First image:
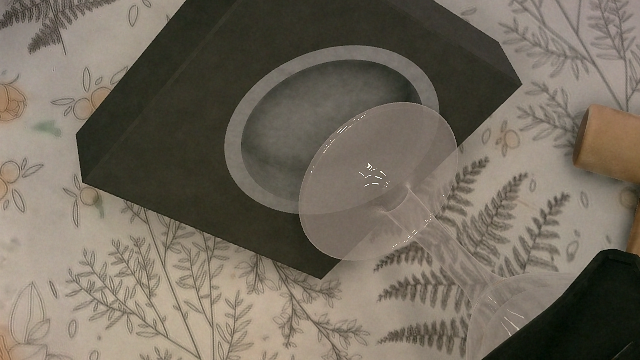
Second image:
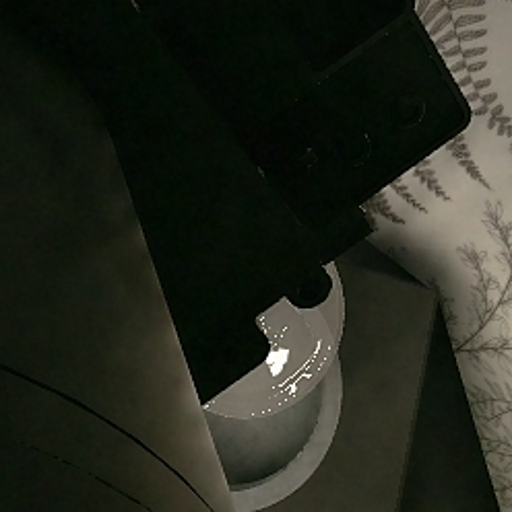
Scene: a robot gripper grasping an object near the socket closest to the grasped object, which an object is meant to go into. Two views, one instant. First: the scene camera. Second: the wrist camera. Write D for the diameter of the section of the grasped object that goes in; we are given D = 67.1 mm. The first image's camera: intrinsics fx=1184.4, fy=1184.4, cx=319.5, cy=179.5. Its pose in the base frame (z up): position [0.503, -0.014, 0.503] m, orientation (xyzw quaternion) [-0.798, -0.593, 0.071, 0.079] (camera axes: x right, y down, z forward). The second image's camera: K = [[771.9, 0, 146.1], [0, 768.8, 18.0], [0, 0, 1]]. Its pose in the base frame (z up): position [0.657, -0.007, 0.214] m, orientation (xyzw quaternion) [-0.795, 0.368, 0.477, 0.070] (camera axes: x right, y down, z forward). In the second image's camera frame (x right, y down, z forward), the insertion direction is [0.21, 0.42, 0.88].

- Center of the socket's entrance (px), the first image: (333, 134)
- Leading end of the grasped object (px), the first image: (378, 181)
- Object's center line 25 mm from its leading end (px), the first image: (412, 216)
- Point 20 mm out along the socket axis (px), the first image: (346, 171)
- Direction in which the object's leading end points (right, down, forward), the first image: [-0.45, -0.49, 0.74]
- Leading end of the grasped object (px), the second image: (244, 307)
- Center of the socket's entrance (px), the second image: (219, 374)
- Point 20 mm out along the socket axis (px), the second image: (211, 373)
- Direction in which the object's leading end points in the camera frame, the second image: [0.43, 0.53, 0.73]
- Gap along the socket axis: 10.3 mm
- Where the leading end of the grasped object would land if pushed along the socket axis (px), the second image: (247, 310)
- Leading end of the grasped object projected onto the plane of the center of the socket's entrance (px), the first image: (371, 163)

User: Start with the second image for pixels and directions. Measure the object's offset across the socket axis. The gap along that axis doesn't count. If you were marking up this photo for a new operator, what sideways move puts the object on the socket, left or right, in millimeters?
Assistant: Left, 10.6 mm

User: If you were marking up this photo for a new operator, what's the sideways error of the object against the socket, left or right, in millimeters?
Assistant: Right, 10.6 mm

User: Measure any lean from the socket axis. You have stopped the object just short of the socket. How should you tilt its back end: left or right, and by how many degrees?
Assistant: Right, 14°

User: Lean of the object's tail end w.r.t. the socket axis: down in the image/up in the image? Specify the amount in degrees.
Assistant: 9 deg up

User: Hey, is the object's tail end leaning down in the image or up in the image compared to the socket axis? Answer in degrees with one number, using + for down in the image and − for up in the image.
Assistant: -9

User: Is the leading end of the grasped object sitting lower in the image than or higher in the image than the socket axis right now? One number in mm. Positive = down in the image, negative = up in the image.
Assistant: -20.2

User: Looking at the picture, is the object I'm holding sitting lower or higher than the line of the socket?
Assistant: higher

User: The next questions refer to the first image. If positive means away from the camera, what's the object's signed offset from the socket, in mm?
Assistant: +20.9 mm
